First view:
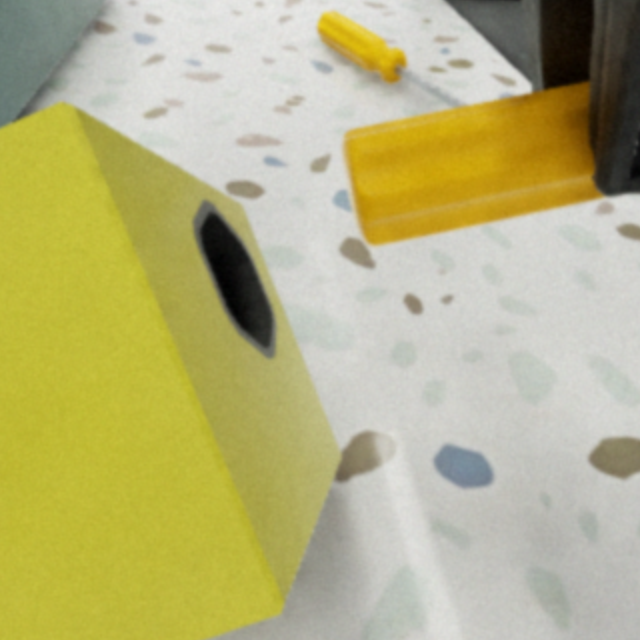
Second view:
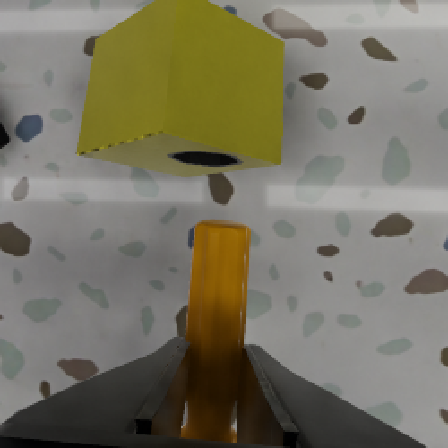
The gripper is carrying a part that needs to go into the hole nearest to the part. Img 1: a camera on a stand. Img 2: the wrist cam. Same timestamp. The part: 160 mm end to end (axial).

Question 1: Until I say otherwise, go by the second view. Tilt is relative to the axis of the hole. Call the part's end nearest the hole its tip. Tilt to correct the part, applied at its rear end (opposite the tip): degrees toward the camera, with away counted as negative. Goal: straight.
11°
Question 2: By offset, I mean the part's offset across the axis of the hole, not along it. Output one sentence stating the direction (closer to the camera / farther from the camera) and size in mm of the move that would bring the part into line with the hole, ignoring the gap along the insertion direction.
Move it 3.0 mm farther from the camera.
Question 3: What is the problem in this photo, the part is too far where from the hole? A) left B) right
B
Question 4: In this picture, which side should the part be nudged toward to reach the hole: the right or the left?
It should be nudged toward the left.
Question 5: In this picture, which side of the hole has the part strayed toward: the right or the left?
It has strayed toward the right.
